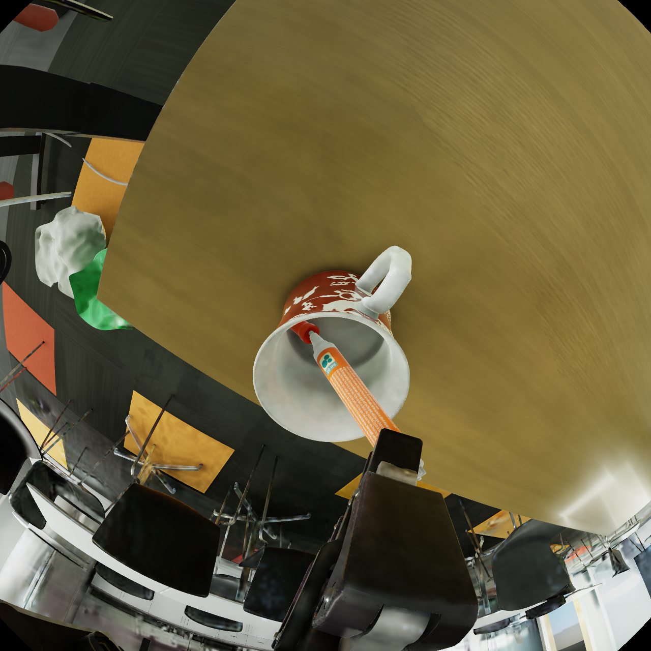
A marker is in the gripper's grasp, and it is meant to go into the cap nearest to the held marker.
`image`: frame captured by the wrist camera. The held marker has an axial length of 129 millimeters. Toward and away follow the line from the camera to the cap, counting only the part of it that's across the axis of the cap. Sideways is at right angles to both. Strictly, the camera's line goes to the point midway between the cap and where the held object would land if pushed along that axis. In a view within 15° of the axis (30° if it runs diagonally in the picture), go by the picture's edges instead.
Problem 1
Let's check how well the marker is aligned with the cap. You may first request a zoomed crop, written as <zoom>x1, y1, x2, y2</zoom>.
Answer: <zoom>270, 300, 370, 400</zoom>
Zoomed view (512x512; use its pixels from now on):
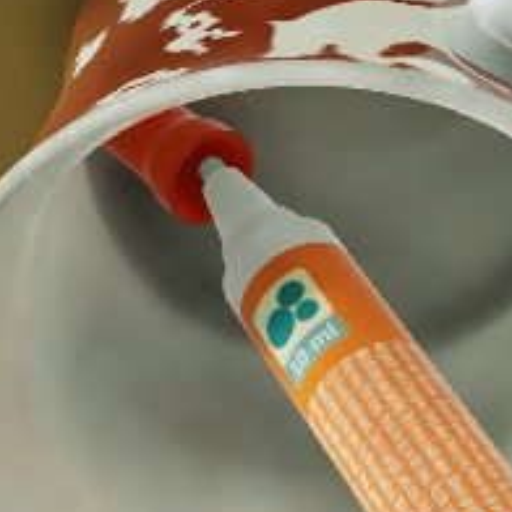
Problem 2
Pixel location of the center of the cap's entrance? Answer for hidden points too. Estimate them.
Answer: (211, 178)
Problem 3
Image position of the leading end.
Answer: (208, 164)
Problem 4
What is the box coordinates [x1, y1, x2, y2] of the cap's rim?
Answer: [174, 138, 246, 217]
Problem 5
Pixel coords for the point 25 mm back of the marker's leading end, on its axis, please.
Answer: (281, 268)
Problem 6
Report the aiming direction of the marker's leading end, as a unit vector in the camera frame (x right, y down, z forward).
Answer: [-0.42, -0.53, 0.74]
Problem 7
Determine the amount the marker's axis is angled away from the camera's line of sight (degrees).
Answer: 42
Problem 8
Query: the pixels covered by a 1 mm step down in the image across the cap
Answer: 6.8
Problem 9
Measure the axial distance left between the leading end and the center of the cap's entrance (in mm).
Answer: 2.6
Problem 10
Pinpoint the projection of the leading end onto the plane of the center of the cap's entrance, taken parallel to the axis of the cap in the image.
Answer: (199, 157)
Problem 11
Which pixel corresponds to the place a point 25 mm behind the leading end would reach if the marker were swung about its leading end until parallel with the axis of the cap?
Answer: (314, 240)
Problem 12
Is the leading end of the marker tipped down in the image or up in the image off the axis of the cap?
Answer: Up
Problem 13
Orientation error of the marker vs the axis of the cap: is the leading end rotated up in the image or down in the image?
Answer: Up
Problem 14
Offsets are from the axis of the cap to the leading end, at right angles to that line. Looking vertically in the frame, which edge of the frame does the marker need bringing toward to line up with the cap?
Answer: The bottom edge
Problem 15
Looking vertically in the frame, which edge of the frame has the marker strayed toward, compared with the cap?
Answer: The top edge
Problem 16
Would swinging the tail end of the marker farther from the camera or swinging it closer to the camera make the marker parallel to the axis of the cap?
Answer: Farther
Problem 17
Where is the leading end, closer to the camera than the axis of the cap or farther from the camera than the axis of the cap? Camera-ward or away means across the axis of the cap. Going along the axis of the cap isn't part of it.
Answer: Closer
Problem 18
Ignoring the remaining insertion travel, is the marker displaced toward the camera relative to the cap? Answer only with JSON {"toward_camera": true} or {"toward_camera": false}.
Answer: {"toward_camera": true}
